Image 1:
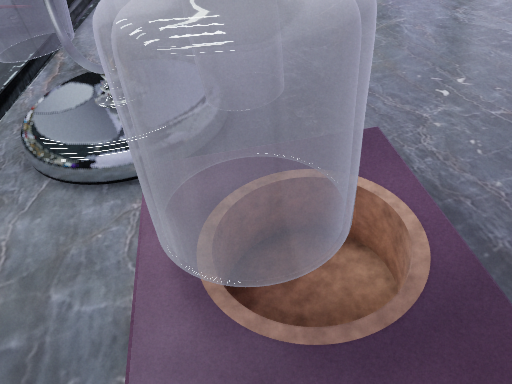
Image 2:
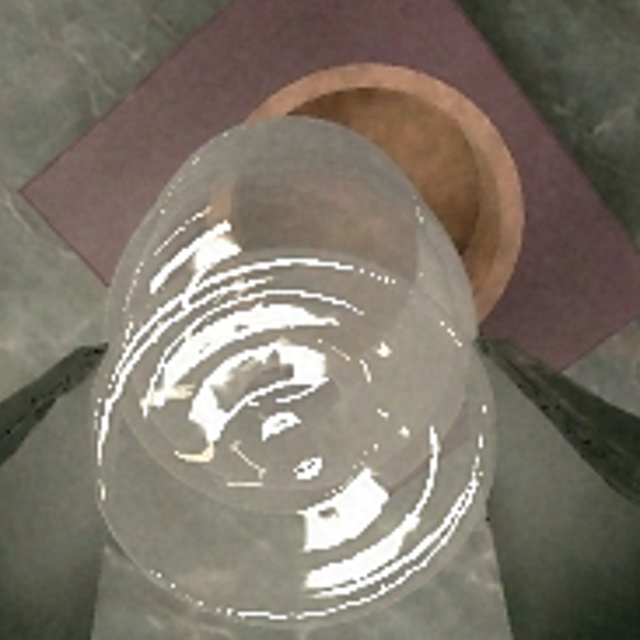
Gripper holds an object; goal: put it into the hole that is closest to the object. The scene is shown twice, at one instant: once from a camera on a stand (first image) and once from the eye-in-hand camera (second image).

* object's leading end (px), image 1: (253, 208)
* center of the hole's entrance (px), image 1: (308, 238)
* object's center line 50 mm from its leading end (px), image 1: (240, 73)
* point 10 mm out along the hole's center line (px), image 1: (308, 218)
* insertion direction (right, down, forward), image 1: [0.09, 0.76, 0.65]
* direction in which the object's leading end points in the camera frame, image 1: [0.07, 0.77, 0.64]
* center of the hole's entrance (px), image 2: (365, 227)
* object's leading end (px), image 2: (290, 255)
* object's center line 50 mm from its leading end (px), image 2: (291, 316)
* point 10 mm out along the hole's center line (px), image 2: (367, 236)
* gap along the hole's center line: 11 mm
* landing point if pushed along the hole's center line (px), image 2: (290, 244)
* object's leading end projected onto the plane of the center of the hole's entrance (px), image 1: (256, 230)
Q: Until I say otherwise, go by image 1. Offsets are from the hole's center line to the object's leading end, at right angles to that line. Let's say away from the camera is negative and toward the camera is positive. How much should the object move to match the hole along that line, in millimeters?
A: +6 mm
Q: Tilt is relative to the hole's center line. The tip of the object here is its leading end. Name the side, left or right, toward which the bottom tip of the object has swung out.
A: left
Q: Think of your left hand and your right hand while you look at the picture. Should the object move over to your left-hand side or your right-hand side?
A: It should move over to the right-hand side.
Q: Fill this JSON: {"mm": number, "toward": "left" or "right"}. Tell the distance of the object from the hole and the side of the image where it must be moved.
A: {"mm": 19, "toward": "right"}
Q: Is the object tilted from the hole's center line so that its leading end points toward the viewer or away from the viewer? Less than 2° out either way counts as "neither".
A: neither
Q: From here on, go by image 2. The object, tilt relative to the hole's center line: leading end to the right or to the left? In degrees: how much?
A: left, 1°
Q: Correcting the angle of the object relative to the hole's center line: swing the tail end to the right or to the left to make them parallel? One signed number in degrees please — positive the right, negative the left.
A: -1
